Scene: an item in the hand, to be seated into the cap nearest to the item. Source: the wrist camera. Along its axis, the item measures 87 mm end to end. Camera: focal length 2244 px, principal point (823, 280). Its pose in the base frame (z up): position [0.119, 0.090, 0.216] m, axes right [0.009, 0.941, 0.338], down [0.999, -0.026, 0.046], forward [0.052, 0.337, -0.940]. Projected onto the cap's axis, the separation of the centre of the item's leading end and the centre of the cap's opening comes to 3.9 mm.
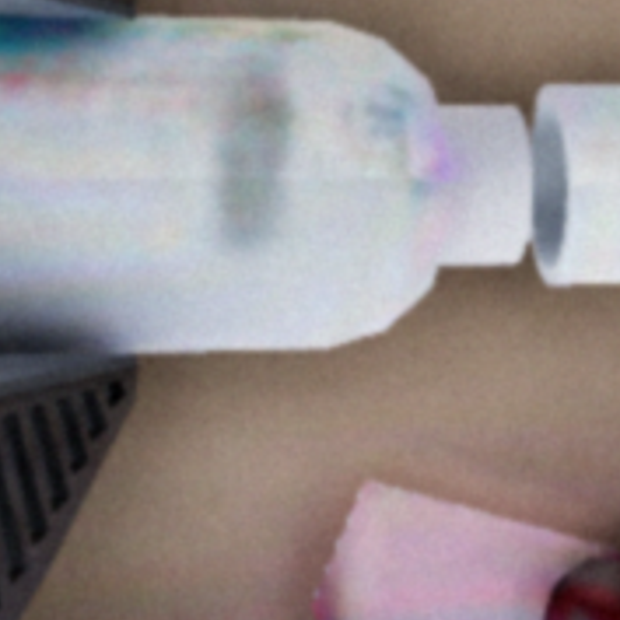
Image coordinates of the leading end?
(512, 184)
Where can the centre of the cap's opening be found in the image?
(547, 185)
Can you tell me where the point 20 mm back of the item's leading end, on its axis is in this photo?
(306, 184)
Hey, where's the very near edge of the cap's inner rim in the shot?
(567, 185)
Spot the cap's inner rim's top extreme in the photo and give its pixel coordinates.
(546, 100)
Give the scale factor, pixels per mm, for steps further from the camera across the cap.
2.2
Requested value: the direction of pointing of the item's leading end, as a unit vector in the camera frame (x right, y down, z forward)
[0.93, -0.02, 0.37]
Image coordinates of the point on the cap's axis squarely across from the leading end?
(509, 185)
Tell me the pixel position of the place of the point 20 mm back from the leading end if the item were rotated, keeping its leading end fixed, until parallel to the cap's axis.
(304, 187)
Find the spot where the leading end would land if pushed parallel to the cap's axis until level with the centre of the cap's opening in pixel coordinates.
(551, 184)
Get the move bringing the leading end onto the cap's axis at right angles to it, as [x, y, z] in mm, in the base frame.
[0.1, 0.0, -1.6]
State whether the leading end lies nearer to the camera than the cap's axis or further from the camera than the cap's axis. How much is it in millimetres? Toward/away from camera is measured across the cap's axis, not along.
Nearer, 1.6 mm
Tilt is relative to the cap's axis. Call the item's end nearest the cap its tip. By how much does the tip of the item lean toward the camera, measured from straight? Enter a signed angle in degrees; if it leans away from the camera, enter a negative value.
-2°
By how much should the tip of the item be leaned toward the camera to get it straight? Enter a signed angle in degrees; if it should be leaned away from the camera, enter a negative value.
2°
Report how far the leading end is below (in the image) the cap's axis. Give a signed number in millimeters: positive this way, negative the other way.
-0.1
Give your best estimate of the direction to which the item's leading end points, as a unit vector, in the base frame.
[0.01, 1.00, -0.04]
